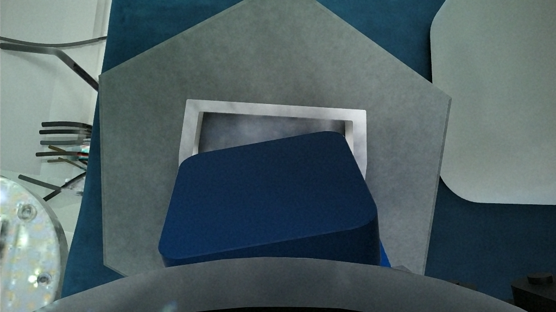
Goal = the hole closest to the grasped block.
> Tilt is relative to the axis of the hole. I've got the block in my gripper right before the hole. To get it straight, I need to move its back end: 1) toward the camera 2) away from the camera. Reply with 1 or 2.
1
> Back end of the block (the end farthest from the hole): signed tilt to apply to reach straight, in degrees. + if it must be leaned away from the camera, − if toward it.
-13°
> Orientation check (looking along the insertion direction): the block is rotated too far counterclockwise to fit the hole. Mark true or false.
True
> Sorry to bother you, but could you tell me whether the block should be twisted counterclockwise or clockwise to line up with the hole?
Clockwise
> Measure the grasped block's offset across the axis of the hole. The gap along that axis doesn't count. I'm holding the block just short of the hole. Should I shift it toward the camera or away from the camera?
I should shift it toward the camera.
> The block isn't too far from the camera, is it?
Yes, it is.
